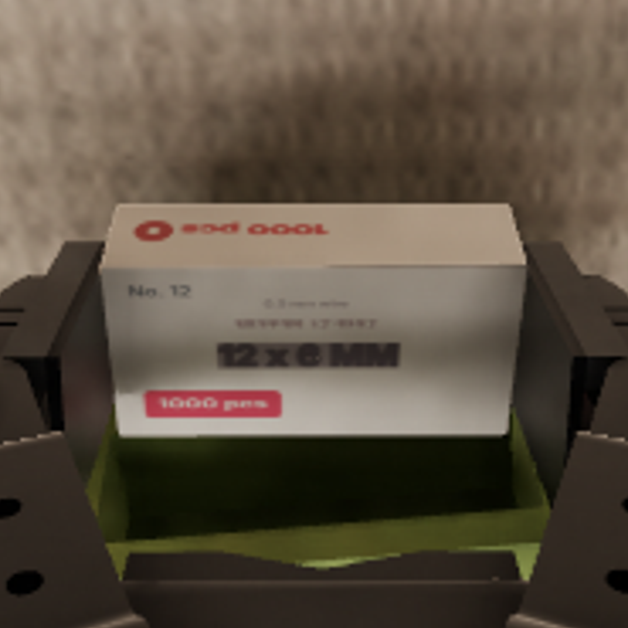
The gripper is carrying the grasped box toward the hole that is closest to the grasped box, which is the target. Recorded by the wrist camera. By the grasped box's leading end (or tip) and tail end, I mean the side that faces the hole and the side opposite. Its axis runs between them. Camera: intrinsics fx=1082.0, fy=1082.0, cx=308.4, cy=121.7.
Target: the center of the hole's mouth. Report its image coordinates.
[315, 468]

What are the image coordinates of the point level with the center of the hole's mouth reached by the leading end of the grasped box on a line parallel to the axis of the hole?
[314, 416]

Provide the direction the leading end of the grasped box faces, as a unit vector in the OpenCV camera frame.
[0.00, 0.87, 0.49]

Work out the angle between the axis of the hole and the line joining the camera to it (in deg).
44 deg

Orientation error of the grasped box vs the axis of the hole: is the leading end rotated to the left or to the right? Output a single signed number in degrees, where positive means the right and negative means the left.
-4

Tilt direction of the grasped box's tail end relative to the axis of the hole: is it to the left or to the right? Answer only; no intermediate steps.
right

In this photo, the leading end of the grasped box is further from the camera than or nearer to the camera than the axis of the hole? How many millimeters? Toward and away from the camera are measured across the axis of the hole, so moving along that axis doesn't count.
further, 10.2 mm

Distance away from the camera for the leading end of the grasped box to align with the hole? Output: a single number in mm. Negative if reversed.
-10.2

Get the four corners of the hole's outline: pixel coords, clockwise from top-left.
[110, 433], [514, 400], [545, 506], [91, 544]

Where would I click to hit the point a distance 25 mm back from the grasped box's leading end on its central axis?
[313, 262]

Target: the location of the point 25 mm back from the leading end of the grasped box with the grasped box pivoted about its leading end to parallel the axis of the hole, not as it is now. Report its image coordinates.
[299, 262]

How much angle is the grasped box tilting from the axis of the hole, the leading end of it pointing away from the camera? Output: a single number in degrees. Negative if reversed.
1

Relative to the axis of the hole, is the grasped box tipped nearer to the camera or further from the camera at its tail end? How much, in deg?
nearer, 1 deg

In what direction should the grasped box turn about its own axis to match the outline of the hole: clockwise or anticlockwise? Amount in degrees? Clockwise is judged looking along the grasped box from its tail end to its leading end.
anticlockwise, 2 deg

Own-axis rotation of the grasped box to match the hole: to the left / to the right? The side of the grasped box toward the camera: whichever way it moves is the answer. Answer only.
right

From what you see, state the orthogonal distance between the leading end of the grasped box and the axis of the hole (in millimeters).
10.2 mm
